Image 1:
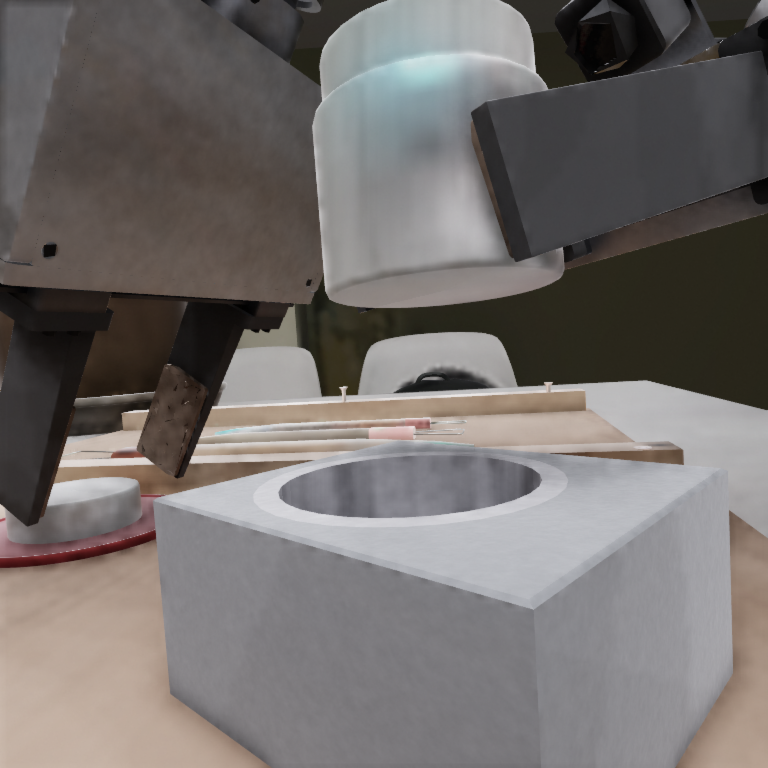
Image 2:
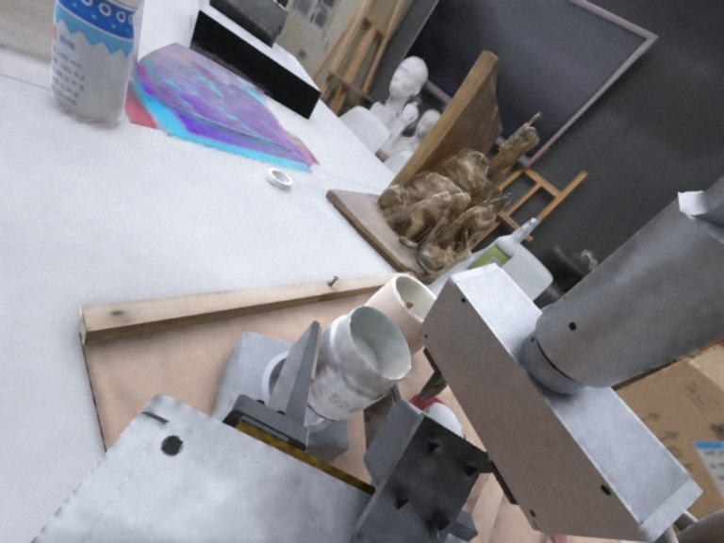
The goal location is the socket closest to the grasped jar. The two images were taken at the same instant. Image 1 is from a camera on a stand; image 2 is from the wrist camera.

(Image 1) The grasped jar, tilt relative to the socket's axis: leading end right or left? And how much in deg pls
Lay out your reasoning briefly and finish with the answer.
Leading end at (443, 291)
50 mm back along its center line: (424, 60)
If it were straight, that would be at (429, 51)
The difference has a component of 5.2 px left
At about 4.72 px/mm, that's 5.2 / 4.72 = 1.1 mm
Its back end leans asin(1.1 / 50) = 1° that way, so its leading end points right
So: 1 deg right
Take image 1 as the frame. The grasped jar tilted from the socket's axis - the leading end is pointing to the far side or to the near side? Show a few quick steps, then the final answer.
Leading end at (443, 291)
50 mm back along its center line: (424, 60)
If it were straight, that would be at (429, 51)
The difference has a component of 8.0 px to the far side
At about 2.2 px/mm, that's 8.0 / 2.2 = 3.6 mm
Its back end leans asin(3.6 / 50) = 4° that way, so its leading end points to the near side
So: Near side
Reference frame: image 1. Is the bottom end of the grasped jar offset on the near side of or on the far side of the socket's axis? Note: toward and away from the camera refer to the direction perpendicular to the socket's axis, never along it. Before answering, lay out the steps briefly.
Image 1: leading end at (443, 291), socket at (408, 480)
Image 2: leading end at (329, 379), socket at (303, 387)
Let g be the gap along the axis, d the offset away from image 1's camera, and s the offset to the right in image 1
s ≈ 9.5 mm
In image 1 it looks 39.7 mm out along the axis: 0.97 g + 0.22 d - 0.01 s = 39.7
In image 2 it looks 8.0 mm across the axis (right is positive): 0.99 d - 0.17 s = 8.0
Solving: g = 38.8 mm, d = 9.7 mm
So: Far side
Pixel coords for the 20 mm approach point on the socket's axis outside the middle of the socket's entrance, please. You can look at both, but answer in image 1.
(402, 382)
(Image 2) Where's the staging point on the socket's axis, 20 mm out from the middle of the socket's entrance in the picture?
(316, 374)
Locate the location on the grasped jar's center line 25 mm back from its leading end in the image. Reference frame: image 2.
(353, 361)
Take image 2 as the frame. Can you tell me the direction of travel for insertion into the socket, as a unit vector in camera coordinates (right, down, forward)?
[-0.57, 0.67, 0.49]
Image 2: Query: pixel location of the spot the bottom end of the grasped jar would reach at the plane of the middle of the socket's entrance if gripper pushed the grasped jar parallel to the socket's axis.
(301, 406)
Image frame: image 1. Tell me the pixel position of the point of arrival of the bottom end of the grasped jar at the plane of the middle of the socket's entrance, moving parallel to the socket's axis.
(453, 468)
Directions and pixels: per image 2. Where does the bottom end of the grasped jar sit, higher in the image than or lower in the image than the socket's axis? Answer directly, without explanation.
Lower
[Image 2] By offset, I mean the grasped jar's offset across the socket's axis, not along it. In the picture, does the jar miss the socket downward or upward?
It misses downward in the picture.
